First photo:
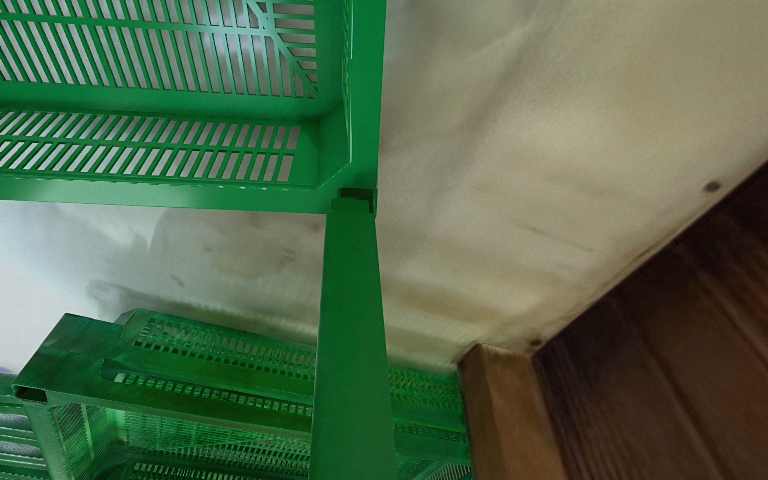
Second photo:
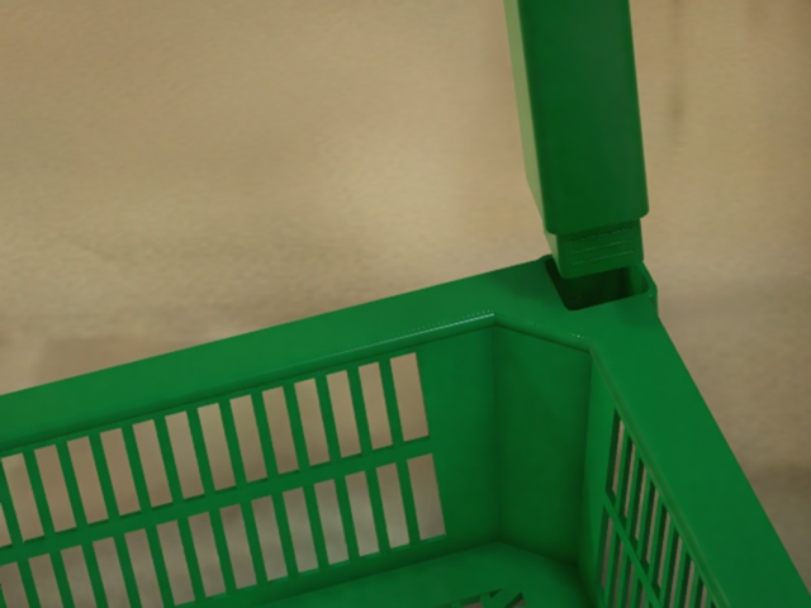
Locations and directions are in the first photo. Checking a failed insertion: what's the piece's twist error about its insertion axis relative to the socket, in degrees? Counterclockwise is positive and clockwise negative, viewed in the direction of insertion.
-4.7°

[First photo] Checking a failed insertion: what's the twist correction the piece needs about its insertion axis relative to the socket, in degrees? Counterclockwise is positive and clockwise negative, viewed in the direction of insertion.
4.7°

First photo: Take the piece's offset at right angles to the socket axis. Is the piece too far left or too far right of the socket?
left

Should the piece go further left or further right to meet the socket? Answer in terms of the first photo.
right

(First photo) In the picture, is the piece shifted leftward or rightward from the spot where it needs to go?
It's shifted leftward.

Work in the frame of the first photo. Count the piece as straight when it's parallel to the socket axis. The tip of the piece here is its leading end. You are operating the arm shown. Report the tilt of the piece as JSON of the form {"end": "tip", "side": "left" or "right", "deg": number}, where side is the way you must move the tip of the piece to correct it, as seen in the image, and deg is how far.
{"end": "tip", "side": "right", "deg": 3.8}

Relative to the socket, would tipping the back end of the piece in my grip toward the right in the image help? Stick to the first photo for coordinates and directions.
No

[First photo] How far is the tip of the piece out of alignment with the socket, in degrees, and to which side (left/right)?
3.8 degrees, left
